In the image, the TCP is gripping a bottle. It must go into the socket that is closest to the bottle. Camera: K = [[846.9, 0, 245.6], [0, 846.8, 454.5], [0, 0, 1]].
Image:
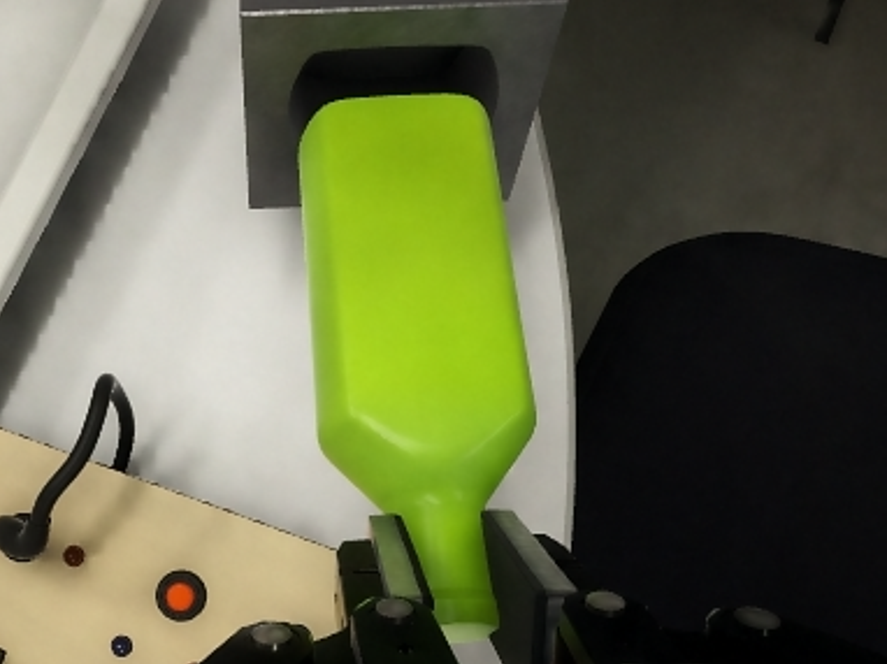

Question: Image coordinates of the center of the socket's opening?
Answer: (391,110)
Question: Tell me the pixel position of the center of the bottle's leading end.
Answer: (392,141)
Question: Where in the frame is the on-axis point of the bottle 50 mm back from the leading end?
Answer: (412,322)
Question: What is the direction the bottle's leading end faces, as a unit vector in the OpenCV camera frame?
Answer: [-0.02, -0.92, 0.38]
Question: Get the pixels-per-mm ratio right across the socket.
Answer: 4.4
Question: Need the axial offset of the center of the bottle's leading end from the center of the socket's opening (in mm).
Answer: 4.1 mm
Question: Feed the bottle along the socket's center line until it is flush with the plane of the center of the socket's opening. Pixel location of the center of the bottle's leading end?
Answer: (390,129)
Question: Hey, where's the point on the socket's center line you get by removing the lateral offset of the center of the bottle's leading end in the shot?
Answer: (393,122)
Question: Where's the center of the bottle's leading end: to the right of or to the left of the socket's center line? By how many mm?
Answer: left, 0.9 mm
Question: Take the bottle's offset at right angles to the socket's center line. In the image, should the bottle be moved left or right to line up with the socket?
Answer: Right
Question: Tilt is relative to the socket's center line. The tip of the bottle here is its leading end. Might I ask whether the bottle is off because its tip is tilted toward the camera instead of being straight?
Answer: Yes
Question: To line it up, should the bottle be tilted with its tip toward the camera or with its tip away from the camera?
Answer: Tilt it 8° with its tip away from the camera.
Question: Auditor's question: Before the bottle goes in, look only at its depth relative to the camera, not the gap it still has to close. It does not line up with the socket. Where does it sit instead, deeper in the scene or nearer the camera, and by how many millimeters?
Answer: Deeper in the scene, 5.4 mm
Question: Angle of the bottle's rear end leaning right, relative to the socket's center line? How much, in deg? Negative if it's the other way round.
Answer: -1
